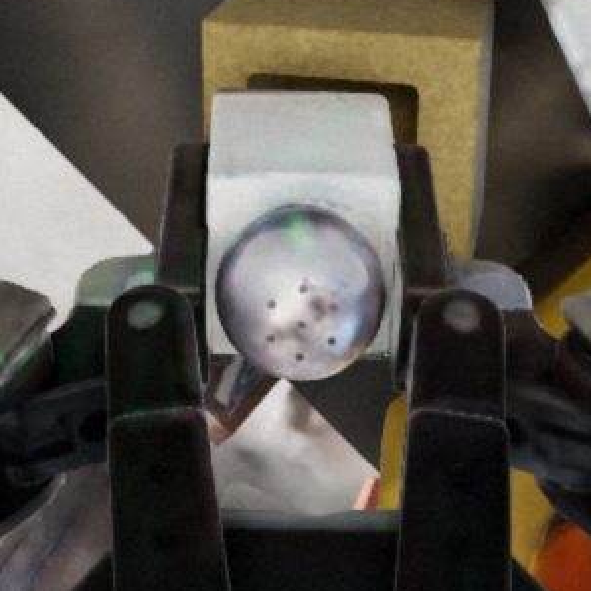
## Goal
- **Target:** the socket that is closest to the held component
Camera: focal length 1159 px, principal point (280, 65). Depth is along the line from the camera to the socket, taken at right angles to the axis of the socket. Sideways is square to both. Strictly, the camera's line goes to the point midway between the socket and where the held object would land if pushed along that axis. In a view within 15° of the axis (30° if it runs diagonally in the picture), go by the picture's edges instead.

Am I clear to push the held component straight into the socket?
Not yet. Tilt the held component's rear end 8° left and 13° farther from the camera, pivoting on its leading end. Shift the held component 4.5 mm right and 2.9 mm closer to the camera. Then push it straight in.
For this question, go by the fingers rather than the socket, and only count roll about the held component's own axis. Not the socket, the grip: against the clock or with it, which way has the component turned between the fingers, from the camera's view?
with
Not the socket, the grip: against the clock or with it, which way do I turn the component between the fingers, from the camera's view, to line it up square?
against
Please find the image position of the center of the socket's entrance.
(330, 160)
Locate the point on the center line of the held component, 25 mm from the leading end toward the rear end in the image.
(298, 209)
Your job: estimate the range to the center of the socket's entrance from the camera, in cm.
24.0 cm
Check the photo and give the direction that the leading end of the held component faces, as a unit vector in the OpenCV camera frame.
[0.01, -0.16, 0.99]
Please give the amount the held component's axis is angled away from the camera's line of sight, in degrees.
15
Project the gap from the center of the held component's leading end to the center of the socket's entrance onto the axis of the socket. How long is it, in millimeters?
7.4 mm
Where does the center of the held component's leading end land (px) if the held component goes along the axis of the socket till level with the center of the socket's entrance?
(305, 160)
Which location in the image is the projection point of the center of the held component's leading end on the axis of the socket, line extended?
(323, 173)
